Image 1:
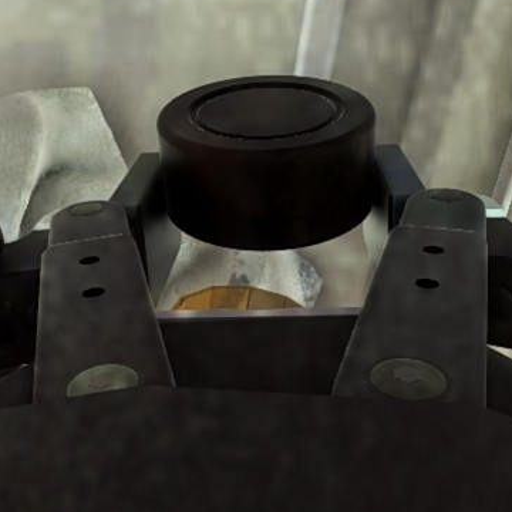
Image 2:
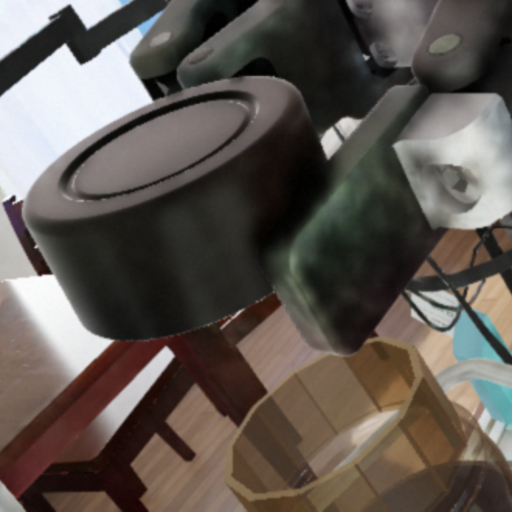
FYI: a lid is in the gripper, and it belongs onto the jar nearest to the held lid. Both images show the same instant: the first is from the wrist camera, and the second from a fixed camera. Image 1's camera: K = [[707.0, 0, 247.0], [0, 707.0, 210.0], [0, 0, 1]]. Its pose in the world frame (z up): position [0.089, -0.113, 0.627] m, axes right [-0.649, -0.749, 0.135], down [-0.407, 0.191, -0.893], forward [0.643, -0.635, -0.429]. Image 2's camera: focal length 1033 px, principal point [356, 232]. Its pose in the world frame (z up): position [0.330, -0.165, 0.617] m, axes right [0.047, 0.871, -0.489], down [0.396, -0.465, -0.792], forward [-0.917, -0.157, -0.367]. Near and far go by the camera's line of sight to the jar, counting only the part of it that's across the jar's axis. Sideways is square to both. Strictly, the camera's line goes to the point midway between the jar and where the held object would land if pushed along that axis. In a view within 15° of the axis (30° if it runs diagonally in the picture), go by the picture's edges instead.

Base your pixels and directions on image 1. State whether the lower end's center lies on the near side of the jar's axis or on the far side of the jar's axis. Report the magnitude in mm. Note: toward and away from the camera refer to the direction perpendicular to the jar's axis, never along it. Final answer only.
0 mm
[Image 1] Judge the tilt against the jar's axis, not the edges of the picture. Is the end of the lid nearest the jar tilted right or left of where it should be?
right
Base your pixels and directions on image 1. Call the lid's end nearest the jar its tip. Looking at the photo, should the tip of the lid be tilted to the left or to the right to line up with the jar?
To the left.
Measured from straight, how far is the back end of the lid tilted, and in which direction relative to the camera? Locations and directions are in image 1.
4.0°, toward the camera
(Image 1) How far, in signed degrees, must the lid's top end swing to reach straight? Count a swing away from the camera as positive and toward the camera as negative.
+4.0°
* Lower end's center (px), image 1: [269, 195]
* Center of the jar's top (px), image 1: [247, 329]
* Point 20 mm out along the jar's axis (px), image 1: [259, 254]
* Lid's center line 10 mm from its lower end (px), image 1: [268, 152]
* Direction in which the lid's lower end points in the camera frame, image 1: [0.04, 0.88, 0.48]
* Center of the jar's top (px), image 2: [321, 412]
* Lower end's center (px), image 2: [210, 251]
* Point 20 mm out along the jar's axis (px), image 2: [258, 321]
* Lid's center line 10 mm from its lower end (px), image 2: [184, 197]
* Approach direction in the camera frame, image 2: [0.49, 0.79, 0.37]
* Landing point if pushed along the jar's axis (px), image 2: [321, 412]
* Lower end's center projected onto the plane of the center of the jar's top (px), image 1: [247, 329]
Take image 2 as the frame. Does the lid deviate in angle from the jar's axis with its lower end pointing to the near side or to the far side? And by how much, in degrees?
7.2° to the far side
